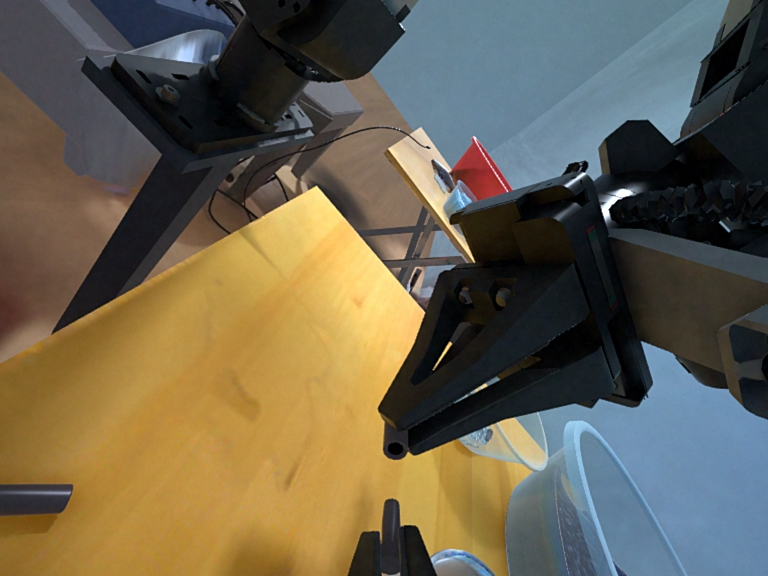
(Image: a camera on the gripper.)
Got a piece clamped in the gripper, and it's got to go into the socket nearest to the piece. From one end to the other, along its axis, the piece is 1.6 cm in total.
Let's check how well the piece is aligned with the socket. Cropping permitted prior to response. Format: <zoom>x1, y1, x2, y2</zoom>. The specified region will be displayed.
<zoom>280, 366, 490, 576</zoom>
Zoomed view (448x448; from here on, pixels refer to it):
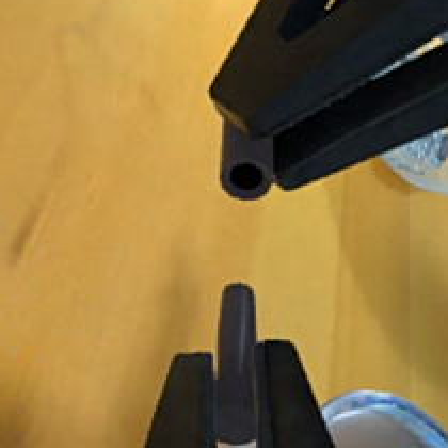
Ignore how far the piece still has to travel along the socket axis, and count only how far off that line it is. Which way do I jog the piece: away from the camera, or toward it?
toward
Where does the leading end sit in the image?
(238,295)
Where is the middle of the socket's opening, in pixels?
(246,179)
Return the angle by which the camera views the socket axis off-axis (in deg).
43.7
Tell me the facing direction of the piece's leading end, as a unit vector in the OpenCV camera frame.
[0.05, -0.31, 0.95]
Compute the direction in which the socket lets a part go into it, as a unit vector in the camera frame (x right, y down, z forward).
[0.05, -0.30, 0.95]
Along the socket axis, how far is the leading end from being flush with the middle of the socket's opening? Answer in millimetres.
16.9 mm
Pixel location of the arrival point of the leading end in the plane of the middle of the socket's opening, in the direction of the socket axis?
(240,195)
